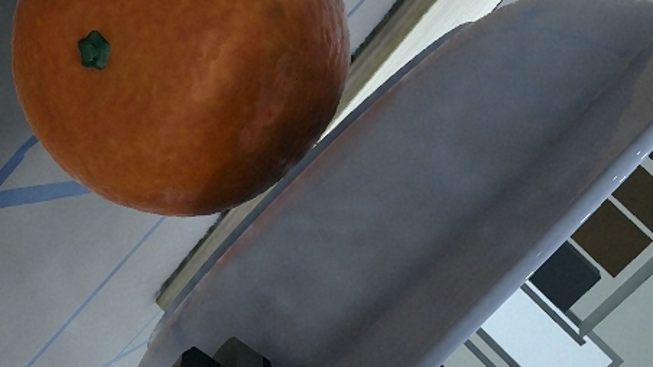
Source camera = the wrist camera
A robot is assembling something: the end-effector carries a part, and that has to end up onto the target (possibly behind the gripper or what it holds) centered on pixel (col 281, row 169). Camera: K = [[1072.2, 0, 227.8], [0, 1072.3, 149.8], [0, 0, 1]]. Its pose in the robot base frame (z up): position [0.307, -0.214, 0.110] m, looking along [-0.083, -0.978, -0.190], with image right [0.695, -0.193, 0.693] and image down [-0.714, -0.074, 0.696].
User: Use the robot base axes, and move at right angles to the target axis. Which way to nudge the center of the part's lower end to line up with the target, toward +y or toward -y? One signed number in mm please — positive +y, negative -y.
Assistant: 2
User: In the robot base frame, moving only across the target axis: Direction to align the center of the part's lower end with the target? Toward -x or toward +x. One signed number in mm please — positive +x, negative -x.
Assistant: -2
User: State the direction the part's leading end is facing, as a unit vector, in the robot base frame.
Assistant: [0.00, 0.01, -1.00]
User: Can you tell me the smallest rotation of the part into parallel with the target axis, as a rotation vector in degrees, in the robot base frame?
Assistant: [0, 0, 0]
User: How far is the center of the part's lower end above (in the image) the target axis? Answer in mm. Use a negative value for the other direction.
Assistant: 2
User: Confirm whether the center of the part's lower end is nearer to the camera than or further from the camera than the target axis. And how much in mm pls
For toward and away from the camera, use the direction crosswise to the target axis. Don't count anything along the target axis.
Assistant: Hard to tell from this view: somewhere between 4 mm nearer and 7 mm further. I'd look again from closer, or from another side.
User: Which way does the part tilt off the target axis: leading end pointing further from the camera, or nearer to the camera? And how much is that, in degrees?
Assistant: 0°
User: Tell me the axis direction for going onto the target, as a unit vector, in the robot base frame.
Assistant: [0.00, 0.00, -1.00]
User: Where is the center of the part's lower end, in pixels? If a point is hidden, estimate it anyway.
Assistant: [312, 189]
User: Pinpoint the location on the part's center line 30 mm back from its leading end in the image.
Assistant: [408, 284]
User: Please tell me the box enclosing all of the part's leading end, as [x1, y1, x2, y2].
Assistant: [145, 20, 475, 350]
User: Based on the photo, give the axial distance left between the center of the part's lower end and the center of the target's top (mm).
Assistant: 8 mm
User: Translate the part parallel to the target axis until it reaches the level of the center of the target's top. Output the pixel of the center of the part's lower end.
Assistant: [287, 164]
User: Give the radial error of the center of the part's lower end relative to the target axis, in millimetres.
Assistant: 3 mm
